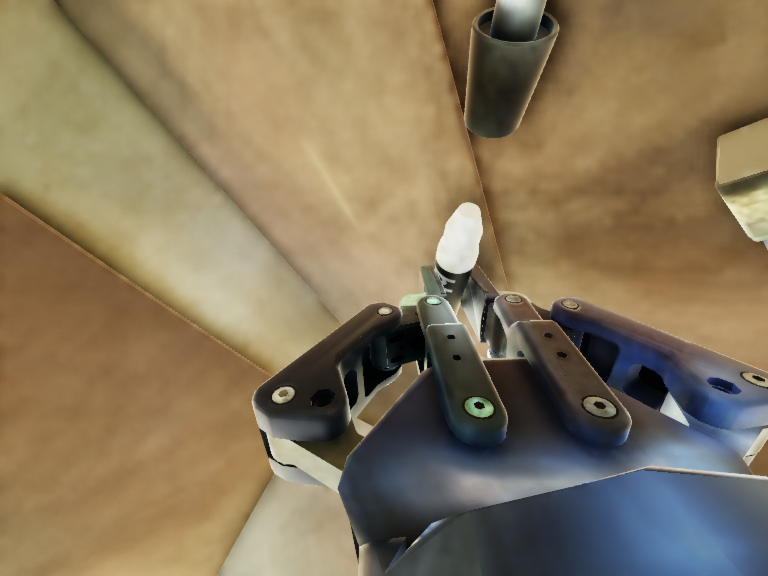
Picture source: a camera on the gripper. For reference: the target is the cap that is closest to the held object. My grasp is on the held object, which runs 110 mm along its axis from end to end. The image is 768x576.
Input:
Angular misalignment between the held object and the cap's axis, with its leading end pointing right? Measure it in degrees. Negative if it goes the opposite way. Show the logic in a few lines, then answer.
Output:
Leading end at [469, 210]
50 mm back along its center line: [448, 283]
If it were straight, that would be at [451, 282]
The difference has a component of 2.8 px left
At about 2.08 px/mm, that's 2.8 / 2.08 = 1.3 mm
Its back end leans asin(1.3 / 50) = 1° that way, so its leading end points right
Final answer: 1
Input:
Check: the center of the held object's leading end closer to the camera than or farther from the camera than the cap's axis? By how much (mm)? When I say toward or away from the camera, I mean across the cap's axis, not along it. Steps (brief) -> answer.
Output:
Leading end at [469, 210], cap at [491, 120]
Gap along the axis ≈ 33.2 mm
Pushed straight in, it lands at [489, 126]
Its miss has a component of 6.4 px closer to the camera
Scale that way ≈ 2.2 px/mm
Offset = 6.4 / 2.2 = 2.9 mm
Final answer: closer, 2.9 mm
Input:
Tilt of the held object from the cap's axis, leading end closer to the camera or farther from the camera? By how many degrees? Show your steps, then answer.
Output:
Leading end at [469, 210]
50 mm back along its center line: [448, 283]
If it were straight, that would be at [451, 282]
The difference has a component of 1.6 px closer to the camera
At about 1.73 px/mm, that's 1.6 / 1.73 = 0.9 mm
Its back end leans asin(0.9 / 50) = 1° that way, so its leading end points farther from the camera
Final answer: farther, 1 degree
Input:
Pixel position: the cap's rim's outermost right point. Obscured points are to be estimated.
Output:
[517, 124]
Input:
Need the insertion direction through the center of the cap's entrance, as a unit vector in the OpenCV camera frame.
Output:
[-0.04, -0.51, -0.86]
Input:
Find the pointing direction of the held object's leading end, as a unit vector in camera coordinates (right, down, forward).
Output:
[-0.01, -0.52, -0.86]
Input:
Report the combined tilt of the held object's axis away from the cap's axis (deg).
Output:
2 degrees
